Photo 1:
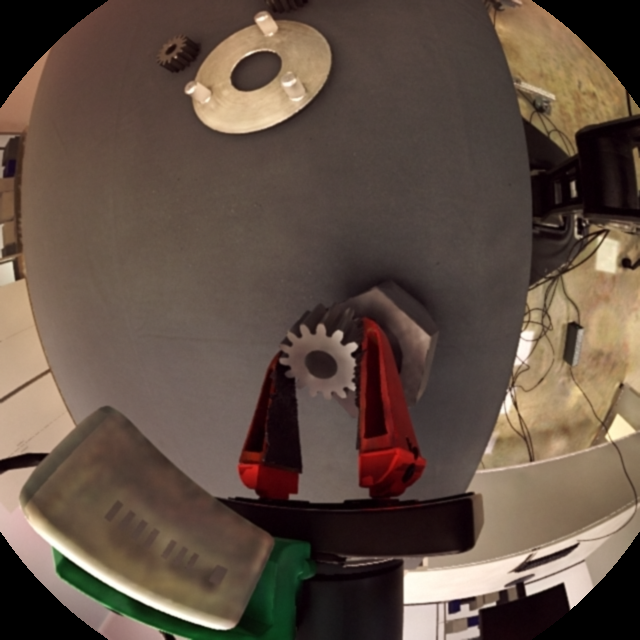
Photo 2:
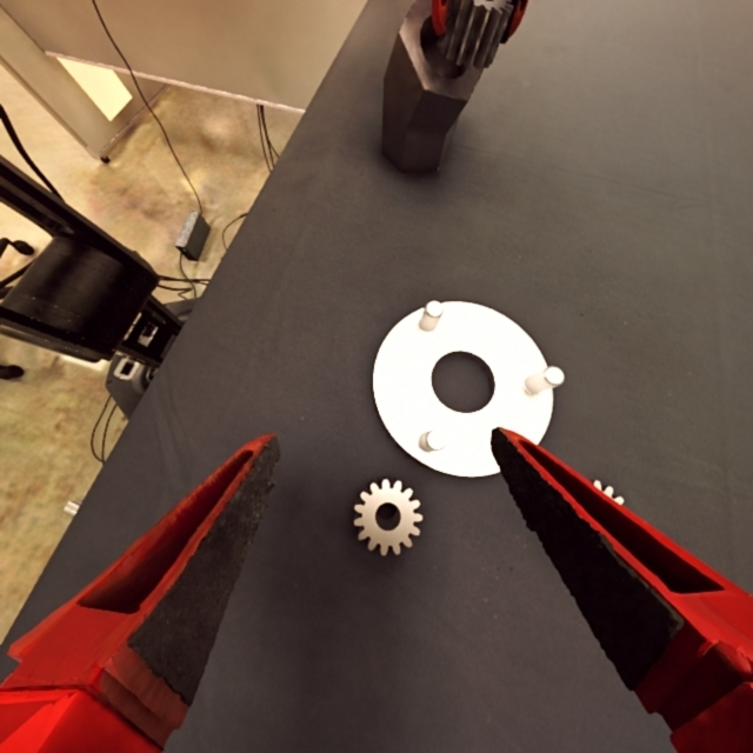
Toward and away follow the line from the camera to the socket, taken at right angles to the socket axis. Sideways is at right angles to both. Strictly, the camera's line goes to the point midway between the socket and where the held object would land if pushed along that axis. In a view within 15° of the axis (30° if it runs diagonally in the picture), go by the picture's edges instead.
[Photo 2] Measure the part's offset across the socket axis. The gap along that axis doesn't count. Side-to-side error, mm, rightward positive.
14 mm
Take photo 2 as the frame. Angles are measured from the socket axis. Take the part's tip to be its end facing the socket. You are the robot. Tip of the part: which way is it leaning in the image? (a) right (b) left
a
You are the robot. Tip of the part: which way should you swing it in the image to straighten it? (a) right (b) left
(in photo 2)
b
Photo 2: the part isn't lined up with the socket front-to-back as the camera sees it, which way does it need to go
back, away from the camera
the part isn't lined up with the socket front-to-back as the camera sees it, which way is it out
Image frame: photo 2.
forward, toward the camera
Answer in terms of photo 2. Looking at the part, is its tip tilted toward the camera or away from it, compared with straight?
toward
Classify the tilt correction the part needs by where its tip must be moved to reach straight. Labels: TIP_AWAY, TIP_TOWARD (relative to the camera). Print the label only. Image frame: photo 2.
TIP_AWAY
